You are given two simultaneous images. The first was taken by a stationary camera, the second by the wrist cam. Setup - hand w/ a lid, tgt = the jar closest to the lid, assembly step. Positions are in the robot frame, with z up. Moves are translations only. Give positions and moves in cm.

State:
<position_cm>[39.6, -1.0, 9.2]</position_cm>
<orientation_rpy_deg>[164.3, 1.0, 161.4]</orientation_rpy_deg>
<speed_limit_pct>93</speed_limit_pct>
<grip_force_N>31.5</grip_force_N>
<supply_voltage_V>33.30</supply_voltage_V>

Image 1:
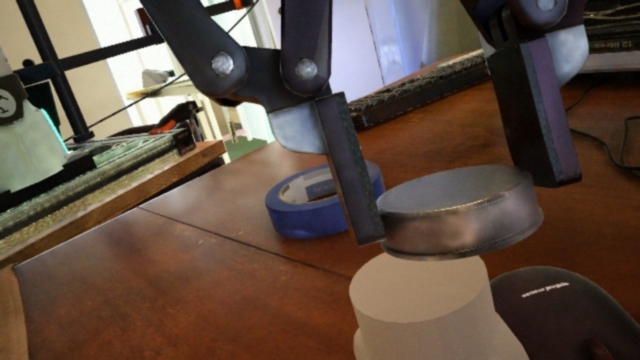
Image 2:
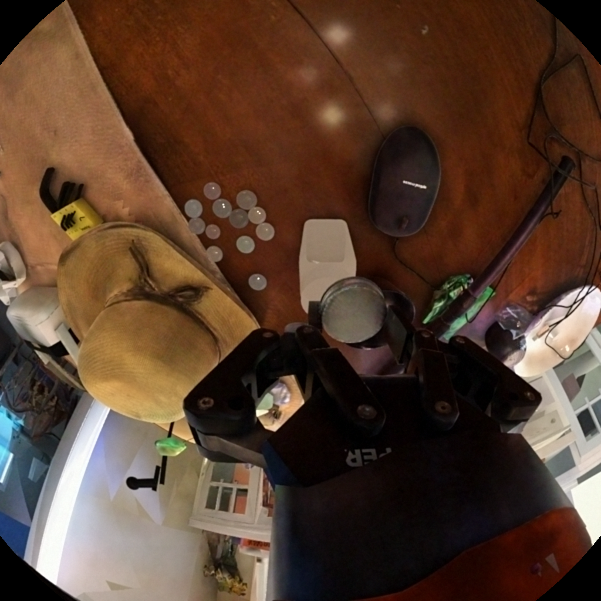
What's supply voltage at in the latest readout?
33.30 V
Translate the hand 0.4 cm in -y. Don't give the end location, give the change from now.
[0.0, -0.4, 0.0]
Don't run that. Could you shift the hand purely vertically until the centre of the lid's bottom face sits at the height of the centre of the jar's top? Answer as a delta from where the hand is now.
[0.0, 0.0, -0.9]
